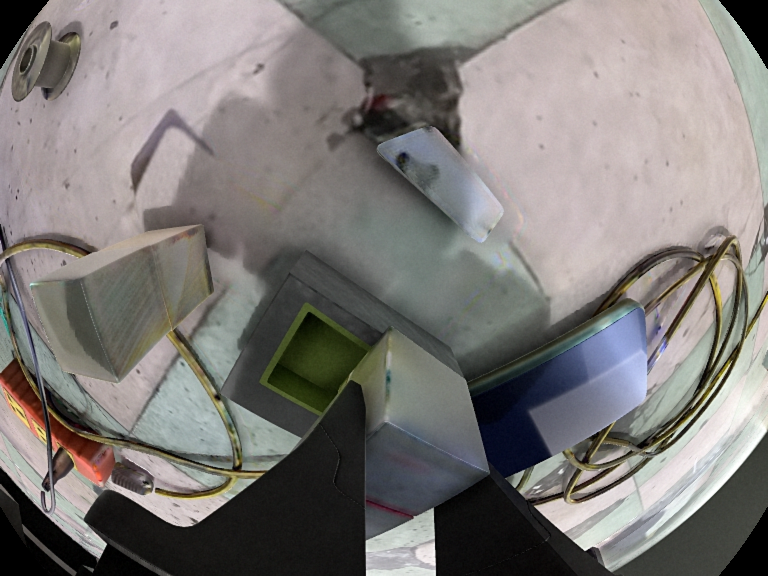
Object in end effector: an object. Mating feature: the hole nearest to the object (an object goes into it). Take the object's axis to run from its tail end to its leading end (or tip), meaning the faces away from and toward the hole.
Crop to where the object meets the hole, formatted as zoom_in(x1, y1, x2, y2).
zoom_in(190, 196, 570, 576)
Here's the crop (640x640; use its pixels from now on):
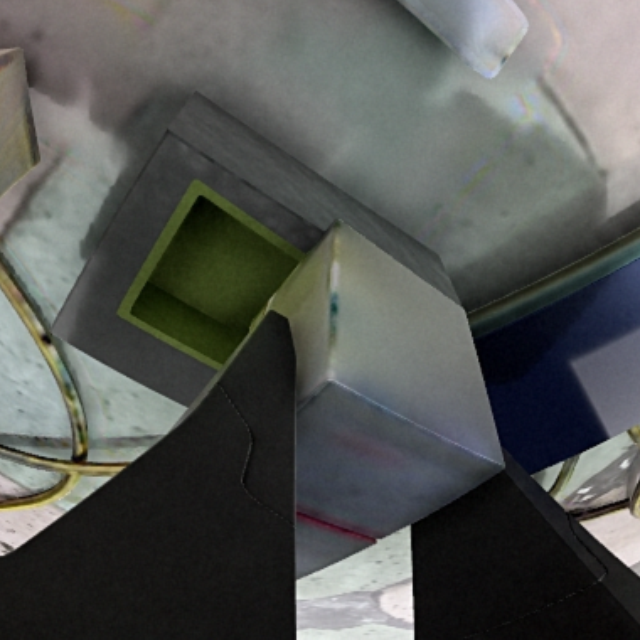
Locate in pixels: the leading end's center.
(358, 315)
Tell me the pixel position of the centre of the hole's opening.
(236, 303)
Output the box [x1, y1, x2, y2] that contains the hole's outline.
[121, 194, 360, 386]
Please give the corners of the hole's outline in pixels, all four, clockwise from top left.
(199, 194), (360, 293), (266, 386), (121, 308)
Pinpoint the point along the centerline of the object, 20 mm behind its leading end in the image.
(359, 382)
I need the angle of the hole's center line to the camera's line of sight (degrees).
39
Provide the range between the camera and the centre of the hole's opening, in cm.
12.2 cm
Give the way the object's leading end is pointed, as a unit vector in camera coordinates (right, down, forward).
[0.04, -0.38, 0.92]
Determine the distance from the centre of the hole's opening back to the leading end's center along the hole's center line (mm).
7.4
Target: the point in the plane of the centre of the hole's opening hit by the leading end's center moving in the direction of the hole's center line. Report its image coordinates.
(355, 295)
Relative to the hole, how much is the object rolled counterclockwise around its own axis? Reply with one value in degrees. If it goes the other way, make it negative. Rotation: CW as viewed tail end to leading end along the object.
0
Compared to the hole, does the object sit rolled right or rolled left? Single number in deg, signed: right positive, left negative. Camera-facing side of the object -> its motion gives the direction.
0
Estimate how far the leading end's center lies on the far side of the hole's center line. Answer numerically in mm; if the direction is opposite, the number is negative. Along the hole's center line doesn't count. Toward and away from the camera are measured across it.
-2.3
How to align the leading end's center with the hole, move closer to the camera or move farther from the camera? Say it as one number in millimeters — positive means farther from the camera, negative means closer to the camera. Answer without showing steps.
2.3
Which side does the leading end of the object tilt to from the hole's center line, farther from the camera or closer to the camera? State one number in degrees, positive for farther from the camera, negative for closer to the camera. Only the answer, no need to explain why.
-1
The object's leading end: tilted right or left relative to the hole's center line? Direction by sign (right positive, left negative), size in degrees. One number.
6
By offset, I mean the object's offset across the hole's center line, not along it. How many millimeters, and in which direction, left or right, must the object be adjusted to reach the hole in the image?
27.6 mm, left
